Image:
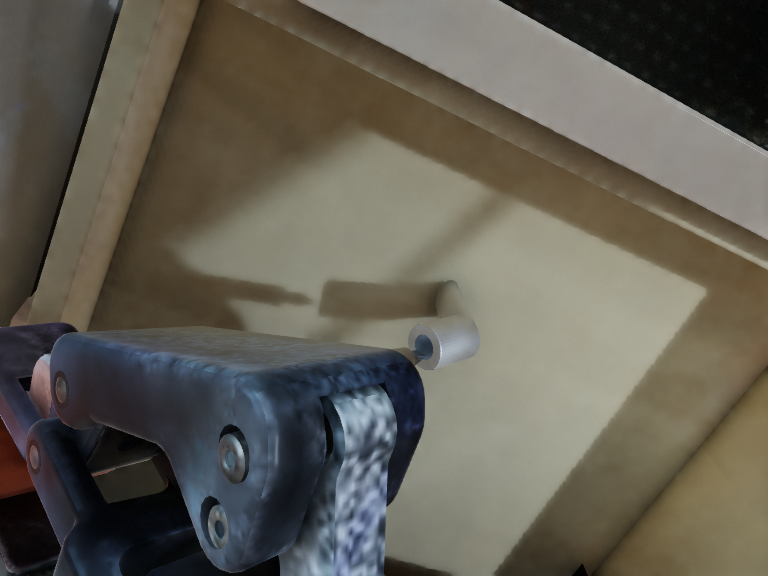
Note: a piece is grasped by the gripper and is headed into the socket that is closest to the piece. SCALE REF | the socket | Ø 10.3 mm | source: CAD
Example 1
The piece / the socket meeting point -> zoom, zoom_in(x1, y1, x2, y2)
zoom_in(380, 300, 480, 400)
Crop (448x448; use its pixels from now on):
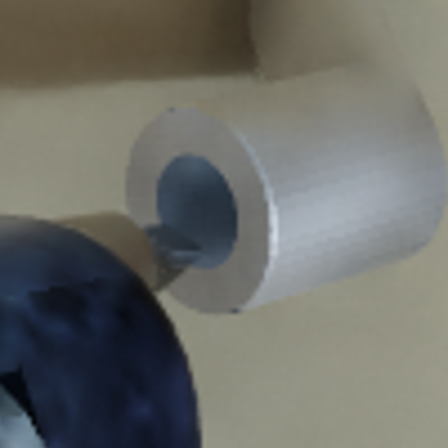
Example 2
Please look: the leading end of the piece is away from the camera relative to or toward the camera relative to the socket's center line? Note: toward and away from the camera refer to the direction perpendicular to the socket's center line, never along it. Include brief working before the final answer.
Leading end at (199, 252), socket at (196, 211)
Gap along the axis ≈ 2.1 mm
Pushed straight in, it lands at (216, 247)
Its miss has a component of 9.7 px toward the camera
Scale that way ≈ 7.62 px/mm
Offset = 9.7 / 7.62 = 1.3 mm
=> Toward
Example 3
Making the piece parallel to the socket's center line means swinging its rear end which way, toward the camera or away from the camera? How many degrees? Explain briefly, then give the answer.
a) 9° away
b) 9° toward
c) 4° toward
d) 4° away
If it were straight, the piece would be seen about 49° from end-on
It's seen about 40° from end-on
Its rear end leans 49 - 40 = 9° toward the camera, so its leading end points away from the camera
=> a
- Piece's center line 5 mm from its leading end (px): (162, 258)
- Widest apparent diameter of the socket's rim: 118 px
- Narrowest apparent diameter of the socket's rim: 77 px
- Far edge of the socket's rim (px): (159, 222)
